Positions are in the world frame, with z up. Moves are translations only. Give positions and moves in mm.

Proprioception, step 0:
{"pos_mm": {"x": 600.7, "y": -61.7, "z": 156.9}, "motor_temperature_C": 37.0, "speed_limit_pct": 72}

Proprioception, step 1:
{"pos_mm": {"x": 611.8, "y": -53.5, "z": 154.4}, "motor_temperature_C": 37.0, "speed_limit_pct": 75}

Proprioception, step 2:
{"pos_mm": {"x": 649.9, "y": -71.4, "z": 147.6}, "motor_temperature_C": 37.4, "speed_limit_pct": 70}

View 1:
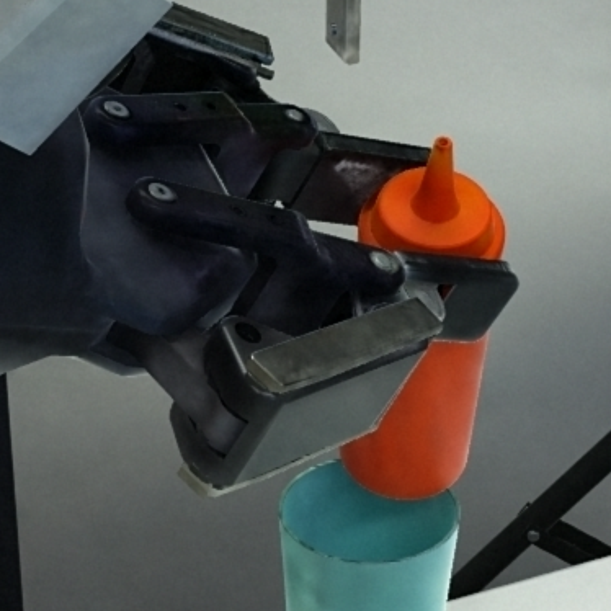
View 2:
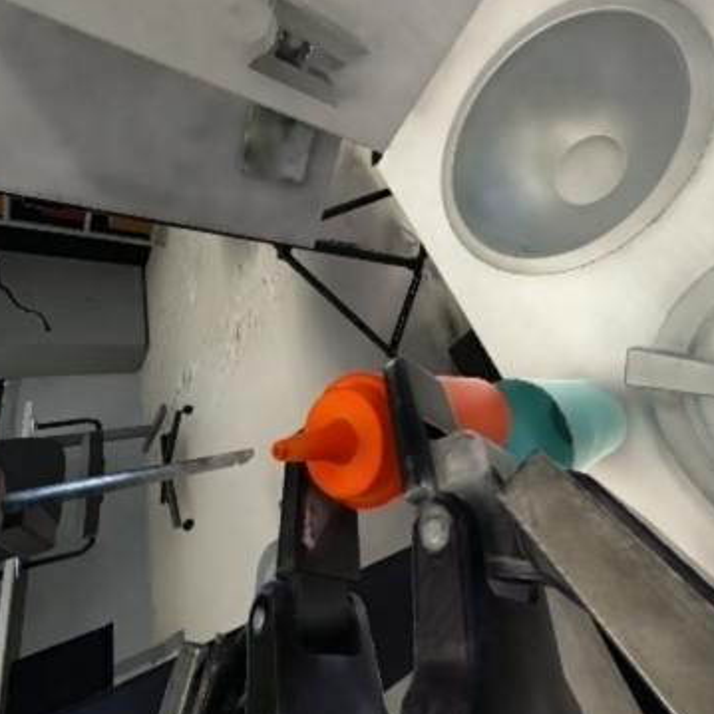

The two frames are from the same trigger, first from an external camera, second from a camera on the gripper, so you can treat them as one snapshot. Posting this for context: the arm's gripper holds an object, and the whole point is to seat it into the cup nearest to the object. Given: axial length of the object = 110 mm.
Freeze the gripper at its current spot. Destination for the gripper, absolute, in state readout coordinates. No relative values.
{"x": 649.9, "y": -71.4, "z": 147.6}
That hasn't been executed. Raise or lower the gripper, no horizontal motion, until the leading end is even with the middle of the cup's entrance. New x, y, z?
{"x": 649.9, "y": -71.4, "z": 140.6}
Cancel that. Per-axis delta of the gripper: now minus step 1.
{"x": 38.1, "y": -17.9, "z": -6.8}
